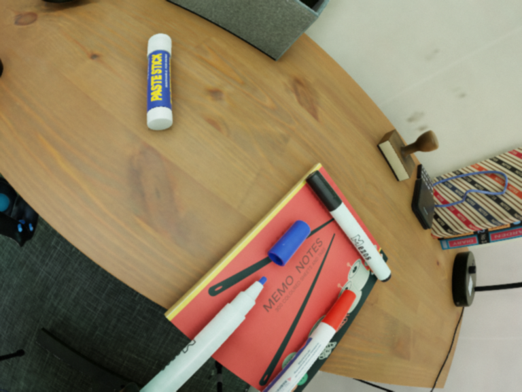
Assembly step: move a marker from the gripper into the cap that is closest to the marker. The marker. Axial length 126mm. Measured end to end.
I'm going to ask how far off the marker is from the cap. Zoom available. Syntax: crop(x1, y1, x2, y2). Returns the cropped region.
crop(220, 230, 320, 330)
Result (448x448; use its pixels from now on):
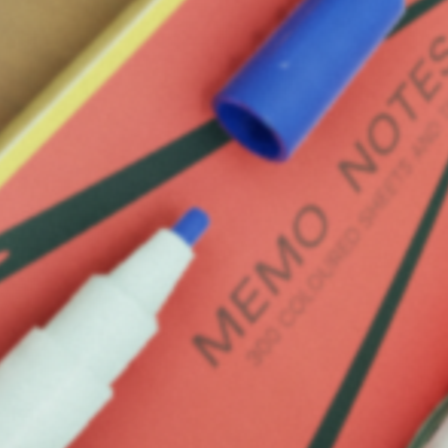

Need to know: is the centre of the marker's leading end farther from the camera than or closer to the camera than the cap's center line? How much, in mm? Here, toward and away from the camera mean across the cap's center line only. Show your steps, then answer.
Leading end at (202, 213), cap at (248, 130)
Gap along the axis ≈ 15.5 mm
Pushed straight in, it lands at (266, 139)
Its miss has a component of 4.4 px closer to the camera
Scale that way ≈ 2.45 px/mm
Offset = 4.4 / 2.45 = 1.8 mm
Answer: Closer, 1.8 mm

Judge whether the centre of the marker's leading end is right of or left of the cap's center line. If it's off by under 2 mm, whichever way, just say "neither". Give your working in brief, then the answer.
Leading end at (202, 213), cap at (248, 130)
Gap along the axis ≈ 15.5 mm
Pushed straight in, it lands at (266, 139)
Its miss has a component of 19.8 px right
Scale that way ≈ 6.5 px/mm
Offset = 19.8 / 6.5 = 3.0 mm
Answer: Right

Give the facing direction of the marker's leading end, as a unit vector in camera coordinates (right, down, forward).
[0.62, -0.59, 0.51]

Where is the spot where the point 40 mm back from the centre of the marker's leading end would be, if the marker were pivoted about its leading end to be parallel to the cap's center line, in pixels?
(17, 414)

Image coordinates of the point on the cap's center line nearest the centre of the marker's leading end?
(184, 202)
